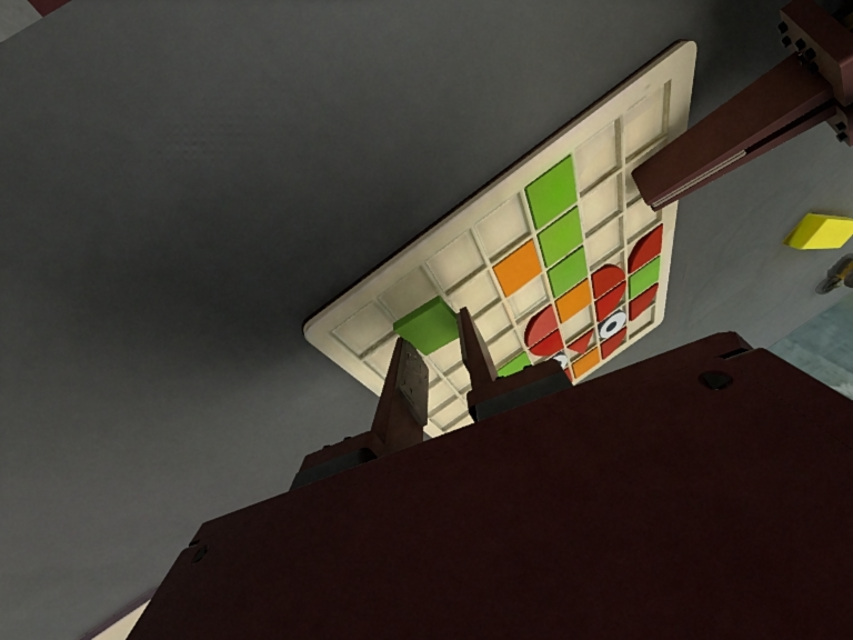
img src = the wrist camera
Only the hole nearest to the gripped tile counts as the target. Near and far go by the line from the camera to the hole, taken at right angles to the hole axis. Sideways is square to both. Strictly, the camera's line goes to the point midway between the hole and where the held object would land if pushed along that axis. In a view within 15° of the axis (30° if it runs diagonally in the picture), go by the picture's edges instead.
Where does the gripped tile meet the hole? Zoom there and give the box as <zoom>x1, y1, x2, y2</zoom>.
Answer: <zoom>370, 190, 540, 360</zoom>
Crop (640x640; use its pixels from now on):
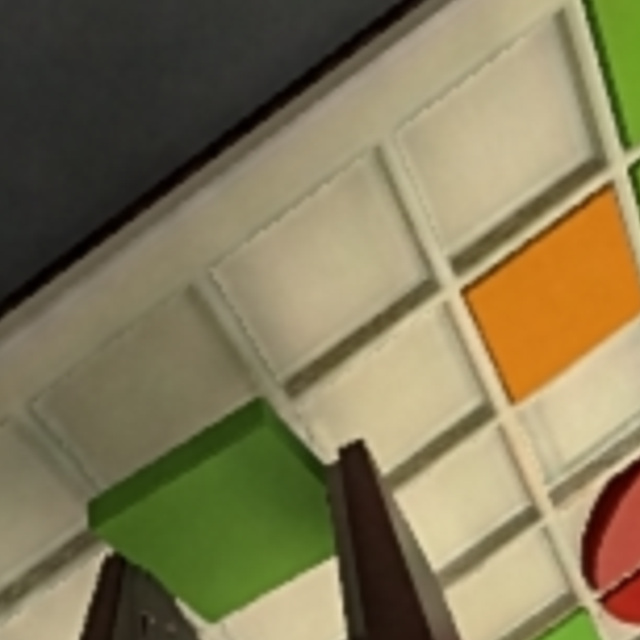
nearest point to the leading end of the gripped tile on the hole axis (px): (213, 488)
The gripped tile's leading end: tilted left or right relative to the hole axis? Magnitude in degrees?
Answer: right, 16°
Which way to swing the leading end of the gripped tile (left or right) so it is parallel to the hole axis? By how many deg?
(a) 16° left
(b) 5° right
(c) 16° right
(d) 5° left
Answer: a
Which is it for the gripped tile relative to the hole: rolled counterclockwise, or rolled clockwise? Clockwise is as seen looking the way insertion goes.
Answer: counterclockwise
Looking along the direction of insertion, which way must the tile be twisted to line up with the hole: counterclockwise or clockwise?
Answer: clockwise
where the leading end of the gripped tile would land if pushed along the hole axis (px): (174, 425)
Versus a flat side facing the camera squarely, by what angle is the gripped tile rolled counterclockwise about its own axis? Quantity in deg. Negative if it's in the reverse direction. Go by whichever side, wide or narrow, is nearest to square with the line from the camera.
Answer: 26
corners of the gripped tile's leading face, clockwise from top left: (84, 503), (259, 394), (368, 509), (205, 601)
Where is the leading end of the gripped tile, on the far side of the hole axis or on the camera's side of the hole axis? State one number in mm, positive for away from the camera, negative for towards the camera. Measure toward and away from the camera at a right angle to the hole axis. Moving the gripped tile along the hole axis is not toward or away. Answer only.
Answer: 4.3
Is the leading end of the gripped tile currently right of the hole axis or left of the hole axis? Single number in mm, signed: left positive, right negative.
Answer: -0.4
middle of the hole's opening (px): (158, 407)
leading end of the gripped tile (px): (230, 506)
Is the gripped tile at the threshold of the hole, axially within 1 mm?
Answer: no
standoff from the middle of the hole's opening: 19.3 mm
